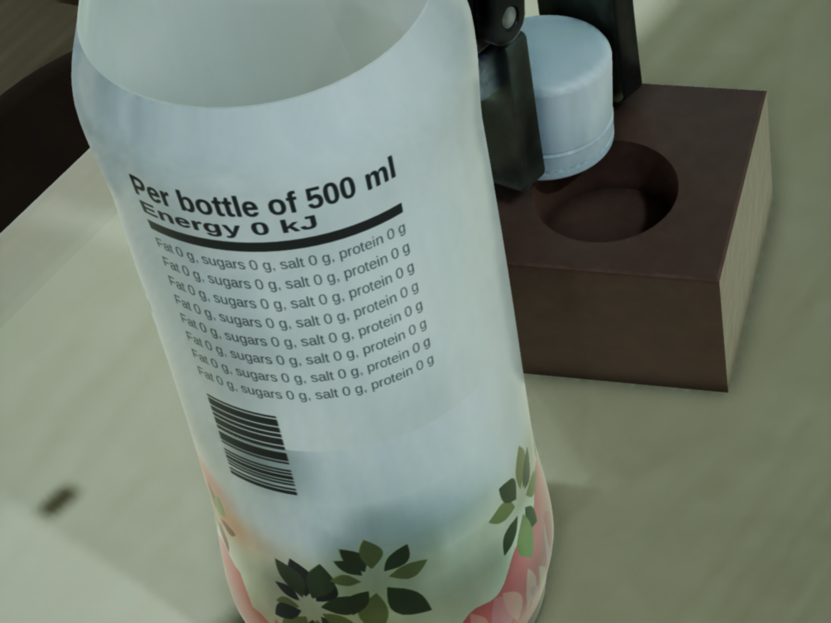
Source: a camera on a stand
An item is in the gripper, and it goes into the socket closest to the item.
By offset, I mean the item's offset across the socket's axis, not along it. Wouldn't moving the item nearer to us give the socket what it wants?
Yes
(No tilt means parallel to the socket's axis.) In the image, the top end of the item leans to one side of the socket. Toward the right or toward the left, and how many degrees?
Toward the right, 3.8°
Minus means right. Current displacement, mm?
12 mm
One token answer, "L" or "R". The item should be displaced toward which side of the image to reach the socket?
R
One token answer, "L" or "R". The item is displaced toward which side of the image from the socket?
L
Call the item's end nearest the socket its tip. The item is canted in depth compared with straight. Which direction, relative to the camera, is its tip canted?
Toward the camera
